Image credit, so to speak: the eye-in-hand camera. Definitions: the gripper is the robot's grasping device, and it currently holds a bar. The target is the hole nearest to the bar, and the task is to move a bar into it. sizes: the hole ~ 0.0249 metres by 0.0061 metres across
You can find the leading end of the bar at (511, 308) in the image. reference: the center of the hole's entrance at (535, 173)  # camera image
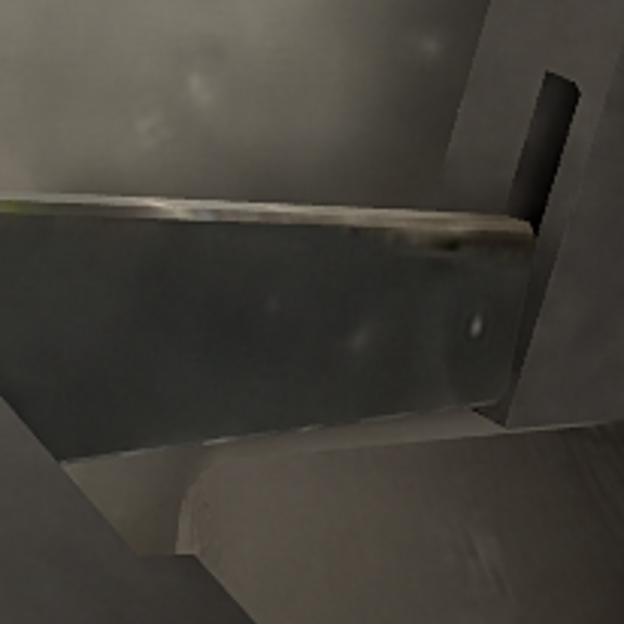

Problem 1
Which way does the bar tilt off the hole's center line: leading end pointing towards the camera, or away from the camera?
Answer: Away
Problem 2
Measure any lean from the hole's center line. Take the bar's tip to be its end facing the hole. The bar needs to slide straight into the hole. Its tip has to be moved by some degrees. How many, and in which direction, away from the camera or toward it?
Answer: 2 degrees, toward the camera.
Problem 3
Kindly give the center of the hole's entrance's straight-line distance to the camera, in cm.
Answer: 23.7 cm
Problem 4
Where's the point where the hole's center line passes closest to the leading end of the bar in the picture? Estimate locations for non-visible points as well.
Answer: (525, 172)
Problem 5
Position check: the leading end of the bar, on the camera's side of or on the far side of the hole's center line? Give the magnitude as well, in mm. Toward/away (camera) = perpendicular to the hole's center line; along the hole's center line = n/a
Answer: 1 mm to the far side
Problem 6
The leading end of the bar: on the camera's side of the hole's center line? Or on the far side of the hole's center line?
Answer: Far side
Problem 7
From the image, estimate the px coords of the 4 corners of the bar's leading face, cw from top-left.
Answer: (511, 216), (543, 224), (512, 400), (480, 389)
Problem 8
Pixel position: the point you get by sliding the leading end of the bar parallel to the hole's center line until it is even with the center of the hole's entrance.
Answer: (521, 308)
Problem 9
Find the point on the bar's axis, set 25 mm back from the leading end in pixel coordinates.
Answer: (383, 316)
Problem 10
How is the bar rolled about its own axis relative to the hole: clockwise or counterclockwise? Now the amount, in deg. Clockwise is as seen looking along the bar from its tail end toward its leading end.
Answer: 7 deg counterclockwise
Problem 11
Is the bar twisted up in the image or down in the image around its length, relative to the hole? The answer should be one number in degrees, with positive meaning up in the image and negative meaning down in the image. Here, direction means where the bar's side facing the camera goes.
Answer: 7
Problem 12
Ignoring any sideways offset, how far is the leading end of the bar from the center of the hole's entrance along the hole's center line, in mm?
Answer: 2 mm
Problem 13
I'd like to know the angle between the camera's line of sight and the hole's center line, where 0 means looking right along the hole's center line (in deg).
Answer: 37
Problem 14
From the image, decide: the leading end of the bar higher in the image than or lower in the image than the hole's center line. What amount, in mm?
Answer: 17 mm lower
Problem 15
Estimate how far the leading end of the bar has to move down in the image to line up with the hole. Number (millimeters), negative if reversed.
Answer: -17
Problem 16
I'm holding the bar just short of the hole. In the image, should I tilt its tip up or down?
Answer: Down
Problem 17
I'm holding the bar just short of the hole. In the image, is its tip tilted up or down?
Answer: Up
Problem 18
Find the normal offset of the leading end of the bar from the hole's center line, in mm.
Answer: 17
